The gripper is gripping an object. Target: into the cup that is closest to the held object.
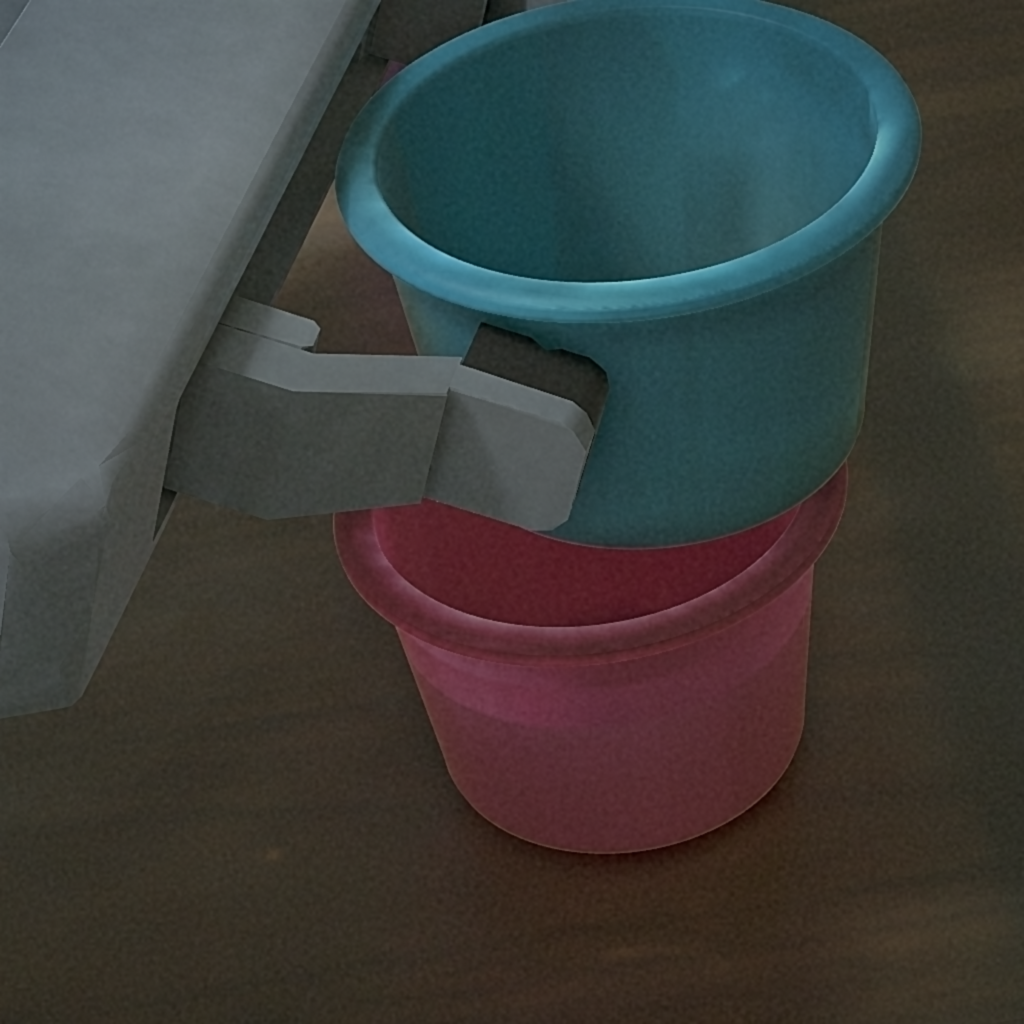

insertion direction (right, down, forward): [0.13, 0.77, 0.62]
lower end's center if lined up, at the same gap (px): [580, 437]
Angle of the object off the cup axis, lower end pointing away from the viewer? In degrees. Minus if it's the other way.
-1
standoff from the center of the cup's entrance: 8 mm
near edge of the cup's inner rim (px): [605, 622]
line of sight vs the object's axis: 53°
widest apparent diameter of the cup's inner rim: 438 px
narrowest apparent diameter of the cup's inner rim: 268 px
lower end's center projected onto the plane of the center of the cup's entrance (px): [660, 465]
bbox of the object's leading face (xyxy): [447, 302, 863, 553]
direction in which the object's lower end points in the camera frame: [0.11, 0.78, 0.61]
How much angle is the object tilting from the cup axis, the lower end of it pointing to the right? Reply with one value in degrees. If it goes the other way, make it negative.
-1
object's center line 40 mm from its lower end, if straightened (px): [622, 176]
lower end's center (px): [655, 422]
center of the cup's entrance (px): [587, 480]
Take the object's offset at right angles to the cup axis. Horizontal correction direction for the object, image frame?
left
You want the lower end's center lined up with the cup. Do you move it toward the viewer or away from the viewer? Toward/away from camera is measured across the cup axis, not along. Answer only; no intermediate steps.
toward
